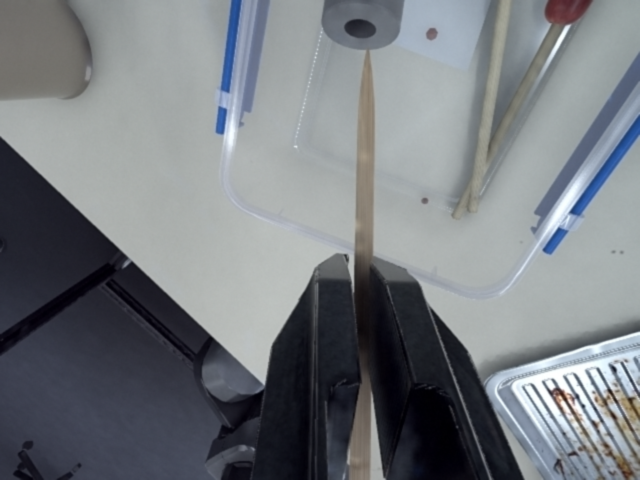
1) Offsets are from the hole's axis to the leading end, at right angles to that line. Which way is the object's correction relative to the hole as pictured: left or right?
Left

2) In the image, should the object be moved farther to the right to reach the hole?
No

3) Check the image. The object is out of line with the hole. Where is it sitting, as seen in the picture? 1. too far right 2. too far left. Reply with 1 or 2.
1

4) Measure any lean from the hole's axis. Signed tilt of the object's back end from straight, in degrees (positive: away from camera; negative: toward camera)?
-11°

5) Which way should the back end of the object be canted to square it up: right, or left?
It should be canted left.

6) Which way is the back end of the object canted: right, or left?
It's canted right.

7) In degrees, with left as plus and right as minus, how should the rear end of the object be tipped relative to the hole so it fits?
+6°

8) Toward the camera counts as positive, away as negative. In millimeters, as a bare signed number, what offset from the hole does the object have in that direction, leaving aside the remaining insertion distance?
3.6

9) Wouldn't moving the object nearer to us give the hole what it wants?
No
